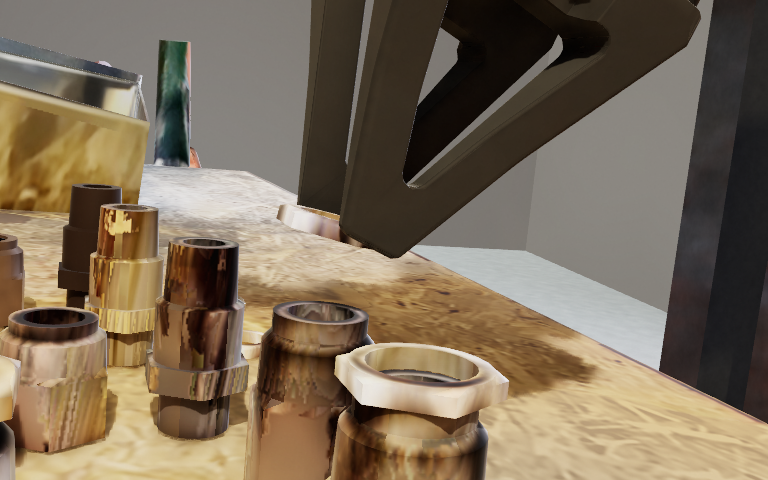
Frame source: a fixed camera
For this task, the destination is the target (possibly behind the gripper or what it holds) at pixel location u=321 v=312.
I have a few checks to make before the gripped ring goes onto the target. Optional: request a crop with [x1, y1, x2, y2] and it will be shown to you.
[220, 160, 460, 400]
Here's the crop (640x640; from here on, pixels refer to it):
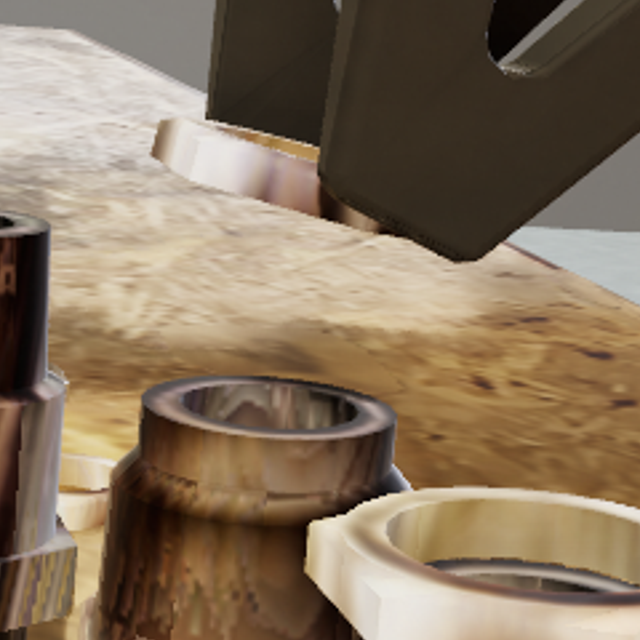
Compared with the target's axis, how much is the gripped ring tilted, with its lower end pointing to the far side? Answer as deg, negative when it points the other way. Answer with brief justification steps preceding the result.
If it were straight, the gripped ring would be seen about 81° from end-on
It's seen about 86° from end-on
Its top leans 86 - 81 = 5° to the far side, so its lower end points to the near side
So: -5
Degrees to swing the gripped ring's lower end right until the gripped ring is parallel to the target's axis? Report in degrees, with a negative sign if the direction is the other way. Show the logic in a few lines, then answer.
Lower end at (312, 203)
10 mm back along its center line: (344, 87)
If it were straight, that would be at (322, 84)
The difference has a component of 21.9 px right
At about 12.05 px/mm, that's 21.9 / 12.05 = 1.8 mm
Its top leans asin(1.8 / 10) = 10° that way, so its lower end points left
So: 10
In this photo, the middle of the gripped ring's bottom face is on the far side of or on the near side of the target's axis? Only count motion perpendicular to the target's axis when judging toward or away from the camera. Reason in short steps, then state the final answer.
Lower end at (312, 203), target at (269, 405)
Gap along the axis ≈ 16.5 mm
Pushed straight on, it lands at (295, 395)
Its miss has a component of 12.2 px to the far side
Scale that way ≈ 2.84 px/mm
Offset = 12.2 / 2.84 = 4.3 mm
So: Far side
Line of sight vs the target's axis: 76°
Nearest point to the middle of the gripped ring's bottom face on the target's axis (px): (286, 208)
